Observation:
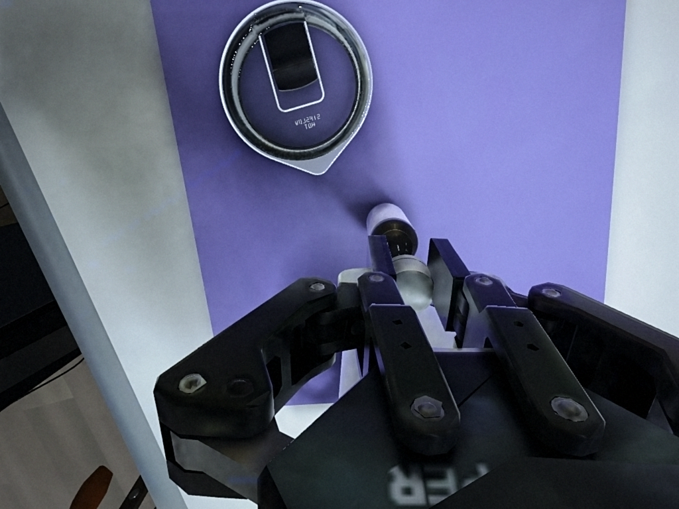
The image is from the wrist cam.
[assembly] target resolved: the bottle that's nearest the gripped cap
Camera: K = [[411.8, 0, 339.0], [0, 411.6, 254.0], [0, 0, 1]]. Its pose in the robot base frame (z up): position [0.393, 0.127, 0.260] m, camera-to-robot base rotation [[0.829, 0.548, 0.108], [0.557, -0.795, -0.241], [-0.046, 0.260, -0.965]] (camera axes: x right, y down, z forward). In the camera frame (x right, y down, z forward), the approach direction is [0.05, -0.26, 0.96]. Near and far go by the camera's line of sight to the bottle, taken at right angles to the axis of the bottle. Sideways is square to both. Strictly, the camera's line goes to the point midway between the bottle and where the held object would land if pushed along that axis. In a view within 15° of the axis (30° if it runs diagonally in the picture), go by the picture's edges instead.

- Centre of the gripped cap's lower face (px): (403, 277)
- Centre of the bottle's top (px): (395, 248)
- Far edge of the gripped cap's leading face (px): (410, 297)
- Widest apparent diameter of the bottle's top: 35 px
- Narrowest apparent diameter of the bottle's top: 33 px
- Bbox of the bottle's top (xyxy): [378, 231, 412, 264]
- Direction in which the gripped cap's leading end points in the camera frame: [-0.01, -0.43, 0.90]
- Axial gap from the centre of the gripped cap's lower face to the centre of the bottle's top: 20.5 mm
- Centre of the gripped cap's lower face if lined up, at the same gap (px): (399, 260)
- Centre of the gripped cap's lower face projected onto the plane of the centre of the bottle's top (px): (399, 263)
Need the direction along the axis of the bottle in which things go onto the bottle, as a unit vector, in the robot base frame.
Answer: [0.00, 0.00, -1.00]
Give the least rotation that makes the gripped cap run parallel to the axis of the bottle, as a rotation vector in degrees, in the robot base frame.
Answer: [-7, -8, 0]
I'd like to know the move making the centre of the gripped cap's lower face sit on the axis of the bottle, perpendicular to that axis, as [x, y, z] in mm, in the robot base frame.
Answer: [-5.9, 5.0, 0.0]
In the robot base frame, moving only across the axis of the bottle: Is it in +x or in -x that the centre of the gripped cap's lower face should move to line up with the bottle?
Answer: -x
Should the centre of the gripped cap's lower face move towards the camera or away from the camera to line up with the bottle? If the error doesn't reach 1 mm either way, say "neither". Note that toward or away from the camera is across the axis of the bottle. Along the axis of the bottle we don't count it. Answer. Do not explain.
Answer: Towards
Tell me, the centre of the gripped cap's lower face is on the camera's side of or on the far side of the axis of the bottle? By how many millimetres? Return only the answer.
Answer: Far side, 7.8 mm
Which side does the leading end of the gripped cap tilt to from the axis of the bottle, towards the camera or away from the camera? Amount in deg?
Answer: Towards, 11 deg
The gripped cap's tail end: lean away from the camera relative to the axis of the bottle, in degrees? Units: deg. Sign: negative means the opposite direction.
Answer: +11
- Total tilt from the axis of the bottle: 11 deg
